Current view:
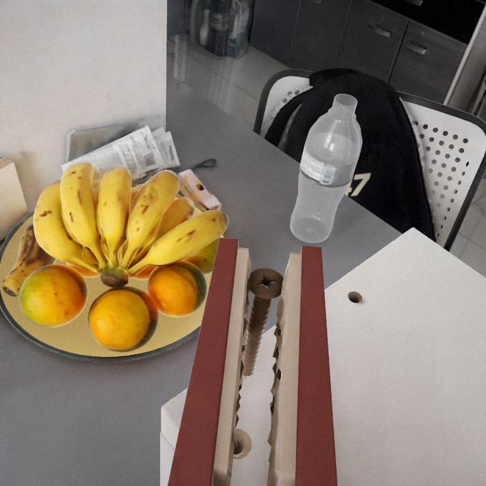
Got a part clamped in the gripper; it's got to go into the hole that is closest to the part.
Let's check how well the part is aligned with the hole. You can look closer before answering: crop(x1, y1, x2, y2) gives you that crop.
crop(80, 256, 310, 486)
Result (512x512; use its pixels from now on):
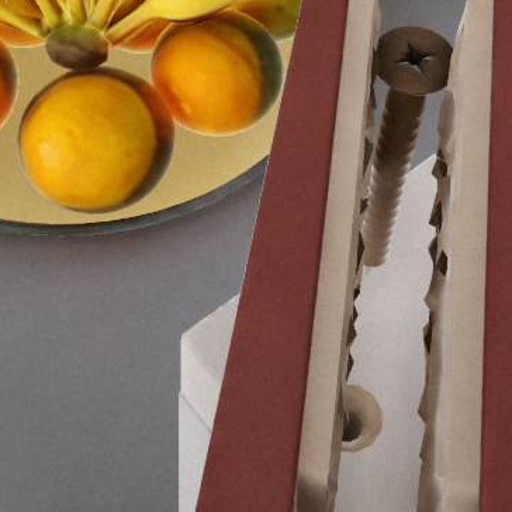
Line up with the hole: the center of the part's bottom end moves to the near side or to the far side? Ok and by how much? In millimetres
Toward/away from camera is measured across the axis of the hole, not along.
Near side, 9 mm
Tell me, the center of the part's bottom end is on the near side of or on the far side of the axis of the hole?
Far side
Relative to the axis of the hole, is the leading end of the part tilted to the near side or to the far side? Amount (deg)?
0°
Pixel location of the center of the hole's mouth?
(348, 417)
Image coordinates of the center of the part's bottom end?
(366, 275)
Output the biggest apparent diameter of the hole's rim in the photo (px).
60 px
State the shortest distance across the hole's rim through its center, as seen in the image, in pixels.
56 px
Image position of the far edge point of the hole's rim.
(354, 389)
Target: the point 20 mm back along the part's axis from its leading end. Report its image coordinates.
(390, 168)
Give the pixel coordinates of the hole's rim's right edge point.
(377, 425)
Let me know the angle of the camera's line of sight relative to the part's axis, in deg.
30°
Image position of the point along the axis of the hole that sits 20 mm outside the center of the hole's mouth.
(369, 331)
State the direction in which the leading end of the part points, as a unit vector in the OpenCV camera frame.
[-0.11, 0.69, 0.72]
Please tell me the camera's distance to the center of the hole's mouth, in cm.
14.0 cm
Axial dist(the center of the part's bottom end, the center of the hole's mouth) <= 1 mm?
No
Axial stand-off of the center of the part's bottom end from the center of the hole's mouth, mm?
15 mm
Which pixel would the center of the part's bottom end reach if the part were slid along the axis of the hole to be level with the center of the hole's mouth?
(351, 340)
